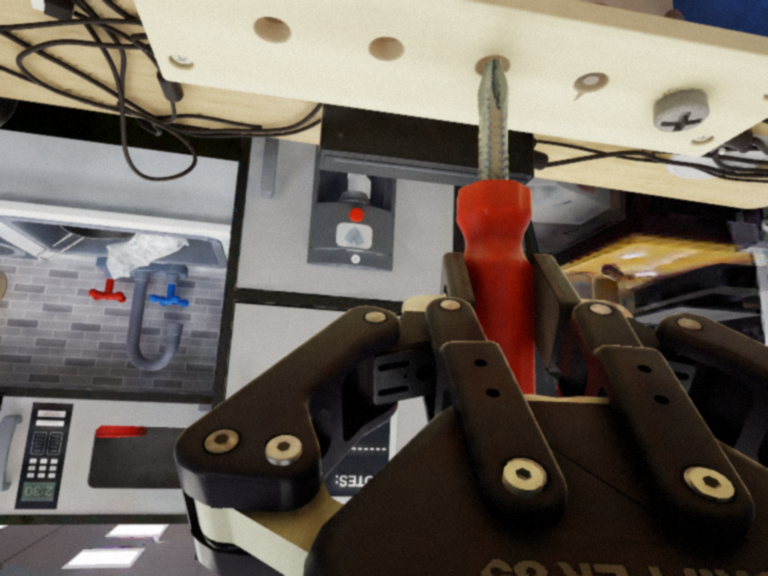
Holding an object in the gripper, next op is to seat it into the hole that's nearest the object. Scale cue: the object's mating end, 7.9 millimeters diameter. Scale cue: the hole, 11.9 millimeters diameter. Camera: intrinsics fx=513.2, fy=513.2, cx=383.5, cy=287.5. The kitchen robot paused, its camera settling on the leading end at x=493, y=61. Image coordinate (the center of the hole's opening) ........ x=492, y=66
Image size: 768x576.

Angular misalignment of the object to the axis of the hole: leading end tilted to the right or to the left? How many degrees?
0 deg
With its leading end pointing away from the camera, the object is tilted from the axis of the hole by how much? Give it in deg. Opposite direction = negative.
1
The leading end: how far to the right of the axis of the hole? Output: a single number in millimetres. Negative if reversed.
0.3
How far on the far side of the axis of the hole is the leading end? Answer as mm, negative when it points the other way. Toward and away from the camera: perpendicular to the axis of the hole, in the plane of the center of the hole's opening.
-4.7
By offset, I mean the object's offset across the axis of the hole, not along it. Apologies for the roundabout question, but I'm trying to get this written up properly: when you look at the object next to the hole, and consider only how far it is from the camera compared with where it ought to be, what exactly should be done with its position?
Move it farther from the camera
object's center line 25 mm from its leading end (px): x=493, y=123
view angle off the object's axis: 53 deg
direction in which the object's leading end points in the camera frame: [0.05, -0.97, 0.23]
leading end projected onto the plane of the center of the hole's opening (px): x=493, y=58
